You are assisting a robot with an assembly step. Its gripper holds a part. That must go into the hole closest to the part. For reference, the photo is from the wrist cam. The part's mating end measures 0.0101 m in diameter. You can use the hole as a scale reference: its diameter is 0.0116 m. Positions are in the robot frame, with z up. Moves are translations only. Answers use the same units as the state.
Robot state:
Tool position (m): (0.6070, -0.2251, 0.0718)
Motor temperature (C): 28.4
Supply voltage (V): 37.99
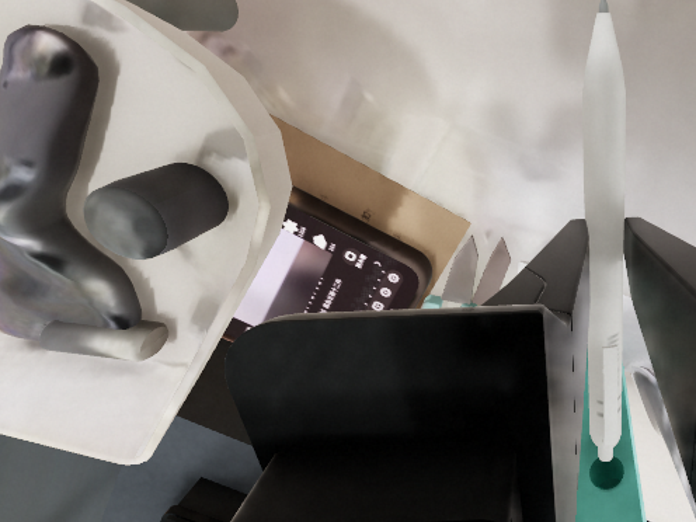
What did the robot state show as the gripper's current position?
(0.6070, -0.2251, 0.0718)
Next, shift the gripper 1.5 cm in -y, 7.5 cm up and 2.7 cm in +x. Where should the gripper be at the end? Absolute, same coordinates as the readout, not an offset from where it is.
(0.6340, -0.2401, 0.1468)
